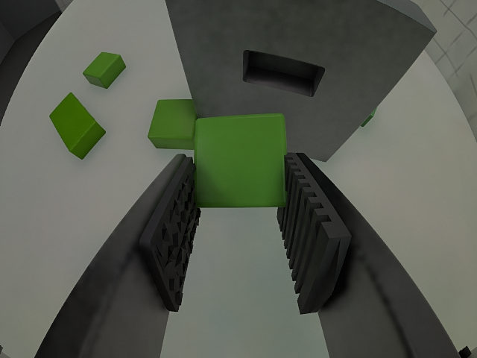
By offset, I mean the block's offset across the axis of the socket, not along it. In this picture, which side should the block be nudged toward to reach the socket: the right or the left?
It should be nudged toward the right.
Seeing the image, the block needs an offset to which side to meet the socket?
The right
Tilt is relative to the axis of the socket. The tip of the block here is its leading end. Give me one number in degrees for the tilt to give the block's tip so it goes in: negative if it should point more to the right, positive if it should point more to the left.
-15°
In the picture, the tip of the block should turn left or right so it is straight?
right
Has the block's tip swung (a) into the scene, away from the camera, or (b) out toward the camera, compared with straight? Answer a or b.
b
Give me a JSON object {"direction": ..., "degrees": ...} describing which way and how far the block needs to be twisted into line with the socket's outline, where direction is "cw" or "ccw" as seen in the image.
{"direction": "cw", "degrees": 7}
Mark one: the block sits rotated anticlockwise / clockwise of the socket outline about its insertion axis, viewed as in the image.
anticlockwise
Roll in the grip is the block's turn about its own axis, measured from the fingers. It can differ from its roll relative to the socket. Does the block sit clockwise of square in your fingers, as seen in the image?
No
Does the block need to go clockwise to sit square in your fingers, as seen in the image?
Yes
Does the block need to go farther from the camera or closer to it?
Closer to the camera, by 6.9 mm.
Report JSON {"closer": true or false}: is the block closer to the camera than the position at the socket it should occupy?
{"closer": false}
